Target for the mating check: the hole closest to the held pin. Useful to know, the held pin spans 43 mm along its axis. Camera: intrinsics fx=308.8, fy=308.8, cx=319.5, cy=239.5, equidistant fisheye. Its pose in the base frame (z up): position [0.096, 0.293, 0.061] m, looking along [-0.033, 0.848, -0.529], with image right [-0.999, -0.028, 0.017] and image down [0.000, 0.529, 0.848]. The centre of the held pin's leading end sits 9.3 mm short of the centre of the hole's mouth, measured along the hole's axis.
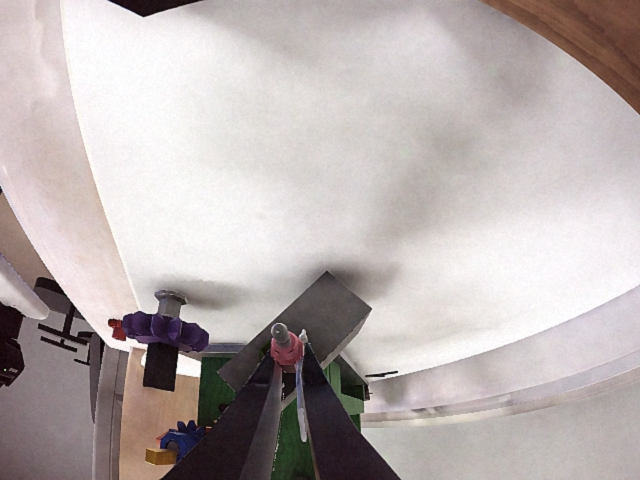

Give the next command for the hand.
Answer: Shift the held pin 7.0 mm to the left and 3.0 mm toward the top of the picture. Then push it straight in.
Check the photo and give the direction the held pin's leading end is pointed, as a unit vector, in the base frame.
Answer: [-0.01, 1.00, 0.01]
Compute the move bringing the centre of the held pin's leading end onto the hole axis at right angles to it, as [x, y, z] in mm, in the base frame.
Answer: [7.0, 0.0, -3.1]
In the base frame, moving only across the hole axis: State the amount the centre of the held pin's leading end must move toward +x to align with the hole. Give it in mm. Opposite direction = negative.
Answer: 7.0
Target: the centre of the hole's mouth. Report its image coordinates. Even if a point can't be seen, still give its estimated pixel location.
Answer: (275, 355)
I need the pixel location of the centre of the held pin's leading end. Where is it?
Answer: (291, 359)
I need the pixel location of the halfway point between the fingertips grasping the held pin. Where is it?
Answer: (290, 352)
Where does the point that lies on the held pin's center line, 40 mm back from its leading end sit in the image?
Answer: (279, 331)
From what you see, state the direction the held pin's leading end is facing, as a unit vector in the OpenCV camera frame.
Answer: [-0.01, 0.53, 0.85]
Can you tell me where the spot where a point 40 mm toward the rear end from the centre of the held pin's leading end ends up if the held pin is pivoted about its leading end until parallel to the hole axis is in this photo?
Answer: (282, 332)
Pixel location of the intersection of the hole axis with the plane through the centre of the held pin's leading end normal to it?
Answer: (272, 351)
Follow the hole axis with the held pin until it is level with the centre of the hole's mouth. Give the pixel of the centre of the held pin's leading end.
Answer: (292, 363)
